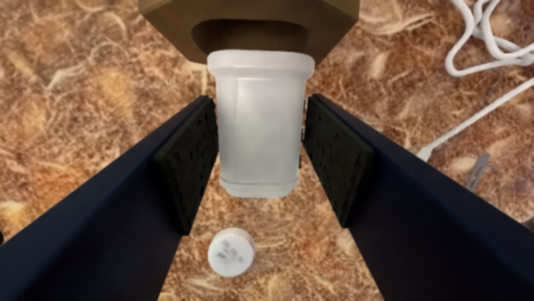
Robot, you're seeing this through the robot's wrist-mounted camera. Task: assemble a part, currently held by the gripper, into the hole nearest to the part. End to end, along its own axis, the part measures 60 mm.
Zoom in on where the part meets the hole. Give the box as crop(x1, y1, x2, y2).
crop(110, 0, 400, 290)
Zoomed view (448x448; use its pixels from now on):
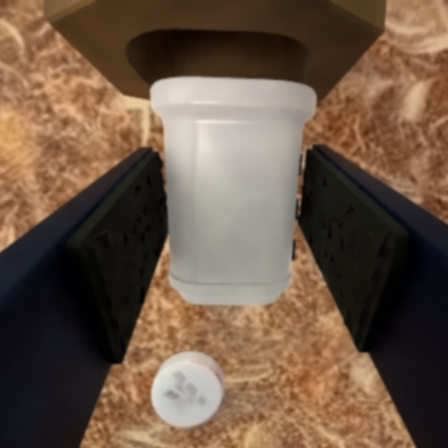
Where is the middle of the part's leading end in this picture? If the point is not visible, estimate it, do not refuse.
[234, 94]
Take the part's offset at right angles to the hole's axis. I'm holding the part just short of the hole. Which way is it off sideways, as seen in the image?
Right.
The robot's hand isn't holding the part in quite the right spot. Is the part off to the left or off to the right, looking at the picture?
It's off to the right.
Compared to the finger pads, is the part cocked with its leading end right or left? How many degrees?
3° right
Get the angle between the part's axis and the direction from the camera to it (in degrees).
79
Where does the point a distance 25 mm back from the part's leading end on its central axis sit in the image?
[232, 184]
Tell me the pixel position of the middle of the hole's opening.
[221, 72]
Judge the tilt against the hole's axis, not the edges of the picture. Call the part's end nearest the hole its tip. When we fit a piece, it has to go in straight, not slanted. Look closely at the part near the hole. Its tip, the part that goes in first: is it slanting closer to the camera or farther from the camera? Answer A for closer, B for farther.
A
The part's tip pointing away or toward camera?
toward
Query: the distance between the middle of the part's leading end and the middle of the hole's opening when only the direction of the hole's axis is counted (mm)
5
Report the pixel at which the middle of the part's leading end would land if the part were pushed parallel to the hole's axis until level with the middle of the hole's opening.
[234, 75]
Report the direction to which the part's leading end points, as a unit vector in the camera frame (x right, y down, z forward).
[0.03, -0.97, -0.26]
